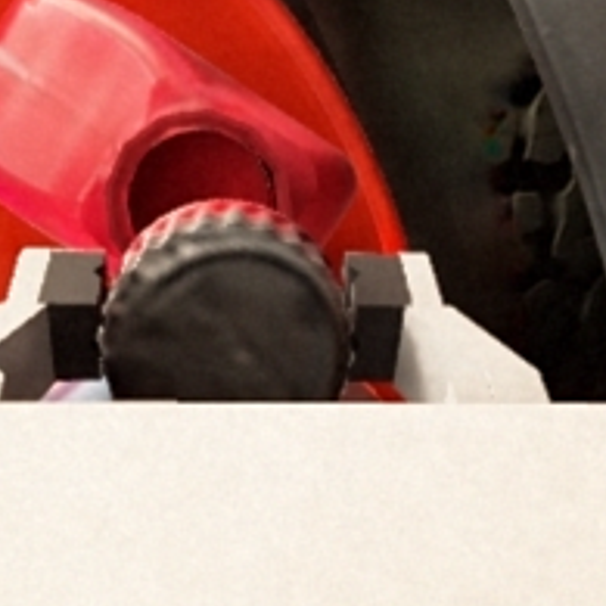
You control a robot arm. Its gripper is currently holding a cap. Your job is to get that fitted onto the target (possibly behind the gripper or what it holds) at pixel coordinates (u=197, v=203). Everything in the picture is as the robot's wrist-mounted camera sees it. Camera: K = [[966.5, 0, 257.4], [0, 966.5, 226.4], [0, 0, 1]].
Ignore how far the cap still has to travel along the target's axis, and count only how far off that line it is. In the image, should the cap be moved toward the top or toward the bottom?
Top

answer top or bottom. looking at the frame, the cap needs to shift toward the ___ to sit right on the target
top

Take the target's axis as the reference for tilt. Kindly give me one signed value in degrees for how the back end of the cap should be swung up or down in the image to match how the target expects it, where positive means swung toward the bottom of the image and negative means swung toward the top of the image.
-5°

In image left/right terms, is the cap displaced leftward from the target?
No

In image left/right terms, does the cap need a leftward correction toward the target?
Yes

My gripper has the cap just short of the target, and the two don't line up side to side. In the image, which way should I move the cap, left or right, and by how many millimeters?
Left, 5.5 mm
